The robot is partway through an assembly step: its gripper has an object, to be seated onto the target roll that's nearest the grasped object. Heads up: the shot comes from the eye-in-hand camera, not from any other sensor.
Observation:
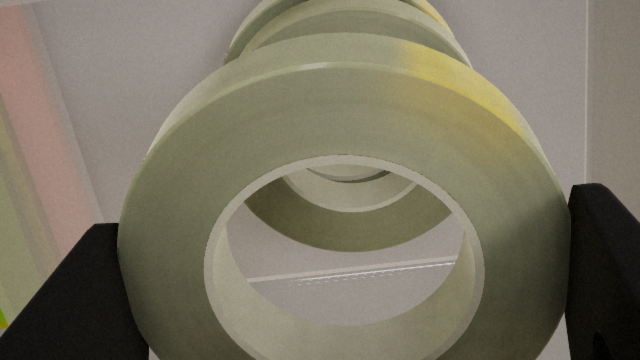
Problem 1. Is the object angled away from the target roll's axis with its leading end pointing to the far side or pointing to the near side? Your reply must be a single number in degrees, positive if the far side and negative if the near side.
0
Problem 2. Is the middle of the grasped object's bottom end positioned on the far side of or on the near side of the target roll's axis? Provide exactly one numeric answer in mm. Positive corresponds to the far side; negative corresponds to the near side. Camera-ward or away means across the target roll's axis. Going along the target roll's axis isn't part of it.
-12
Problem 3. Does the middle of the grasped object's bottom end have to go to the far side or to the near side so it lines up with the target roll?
far side
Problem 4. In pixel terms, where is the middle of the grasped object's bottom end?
(344, 232)
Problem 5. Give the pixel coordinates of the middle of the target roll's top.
(352, 141)
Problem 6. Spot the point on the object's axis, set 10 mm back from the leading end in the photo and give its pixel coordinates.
(343, 278)
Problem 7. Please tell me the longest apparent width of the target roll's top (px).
272
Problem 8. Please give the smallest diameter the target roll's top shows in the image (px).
243
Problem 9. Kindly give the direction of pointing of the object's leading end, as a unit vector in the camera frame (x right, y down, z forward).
[0.04, -0.47, 0.88]
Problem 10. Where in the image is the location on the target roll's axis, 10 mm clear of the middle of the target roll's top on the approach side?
(353, 164)
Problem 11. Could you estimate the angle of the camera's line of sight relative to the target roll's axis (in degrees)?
25
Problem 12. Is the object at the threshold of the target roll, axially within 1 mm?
no
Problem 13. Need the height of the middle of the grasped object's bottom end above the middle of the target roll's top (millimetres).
51
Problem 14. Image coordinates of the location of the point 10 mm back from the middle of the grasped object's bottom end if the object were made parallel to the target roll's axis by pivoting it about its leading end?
(344, 278)
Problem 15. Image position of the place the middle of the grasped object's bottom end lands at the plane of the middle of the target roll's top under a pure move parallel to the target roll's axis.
(343, 82)
